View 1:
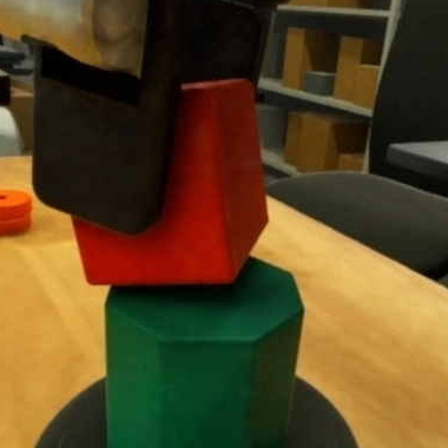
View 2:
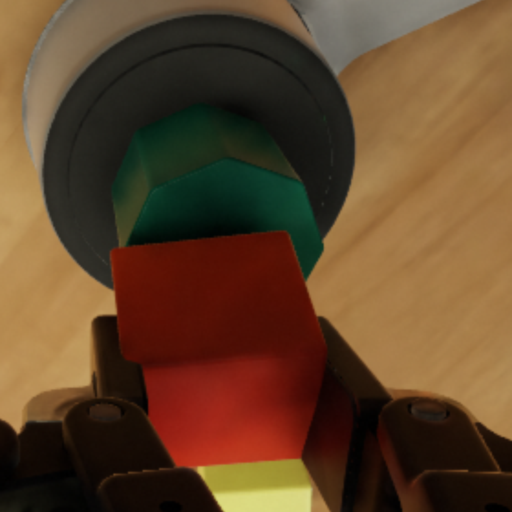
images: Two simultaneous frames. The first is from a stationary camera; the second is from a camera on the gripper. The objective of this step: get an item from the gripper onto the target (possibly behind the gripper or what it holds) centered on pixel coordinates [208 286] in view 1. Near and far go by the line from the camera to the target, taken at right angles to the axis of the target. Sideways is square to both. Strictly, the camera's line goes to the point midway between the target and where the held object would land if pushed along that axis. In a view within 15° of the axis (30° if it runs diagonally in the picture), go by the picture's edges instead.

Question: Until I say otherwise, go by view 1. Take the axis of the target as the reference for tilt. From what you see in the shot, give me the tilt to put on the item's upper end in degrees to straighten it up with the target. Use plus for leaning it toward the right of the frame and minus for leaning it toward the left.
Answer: 11°

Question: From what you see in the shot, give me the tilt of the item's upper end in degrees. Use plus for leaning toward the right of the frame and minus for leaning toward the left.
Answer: -11°

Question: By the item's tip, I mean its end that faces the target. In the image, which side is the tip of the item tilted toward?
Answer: Right

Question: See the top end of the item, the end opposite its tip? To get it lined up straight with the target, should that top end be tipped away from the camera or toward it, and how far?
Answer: Toward the camera, 5 degrees.

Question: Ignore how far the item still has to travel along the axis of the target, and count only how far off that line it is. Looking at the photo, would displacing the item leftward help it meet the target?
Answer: No

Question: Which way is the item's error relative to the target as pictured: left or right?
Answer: Left

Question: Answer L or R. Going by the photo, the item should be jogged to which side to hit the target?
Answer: R

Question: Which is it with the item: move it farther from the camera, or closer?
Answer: Move it closer to the camera, 7.0 mm.

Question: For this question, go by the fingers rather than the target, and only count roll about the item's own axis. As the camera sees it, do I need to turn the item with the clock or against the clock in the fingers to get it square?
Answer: with

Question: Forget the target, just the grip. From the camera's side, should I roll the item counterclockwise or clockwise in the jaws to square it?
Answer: clockwise

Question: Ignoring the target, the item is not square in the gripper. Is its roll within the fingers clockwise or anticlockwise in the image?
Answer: Anticlockwise
